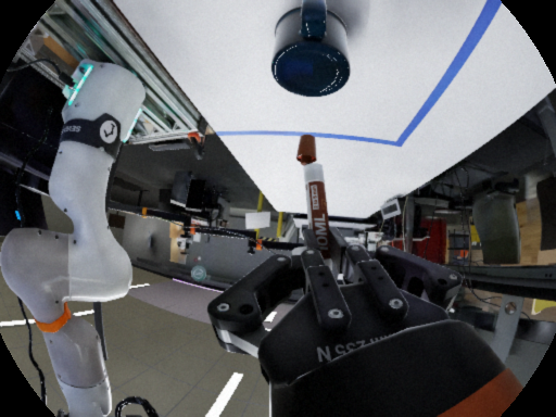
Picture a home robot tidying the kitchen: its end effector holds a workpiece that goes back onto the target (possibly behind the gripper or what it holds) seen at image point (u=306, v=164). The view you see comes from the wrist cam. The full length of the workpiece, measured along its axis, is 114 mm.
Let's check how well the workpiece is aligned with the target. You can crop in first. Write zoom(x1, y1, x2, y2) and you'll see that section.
zoom(260, 130, 370, 240)
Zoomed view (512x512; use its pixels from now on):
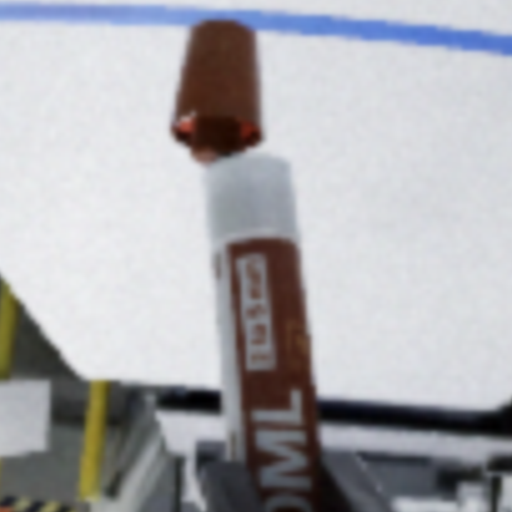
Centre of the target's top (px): (215, 160)
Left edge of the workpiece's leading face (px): (201, 174)
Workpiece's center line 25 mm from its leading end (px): (259, 294)
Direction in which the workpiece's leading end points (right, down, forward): [-0.05, -0.97, 0.22]
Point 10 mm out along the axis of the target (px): (212, 207)
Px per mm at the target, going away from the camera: 2.0
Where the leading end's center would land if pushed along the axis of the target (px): (247, 160)
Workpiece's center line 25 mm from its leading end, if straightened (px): (239, 295)

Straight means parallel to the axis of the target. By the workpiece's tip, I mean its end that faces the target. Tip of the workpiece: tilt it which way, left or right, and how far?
9° to the right

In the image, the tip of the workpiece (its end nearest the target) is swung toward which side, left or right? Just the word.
left

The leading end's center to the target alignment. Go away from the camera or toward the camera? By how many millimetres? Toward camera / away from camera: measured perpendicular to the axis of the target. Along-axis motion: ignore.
Unclear from this view: probably between 8.0 mm toward and 4.0 mm away. A closer look or another angle would help.
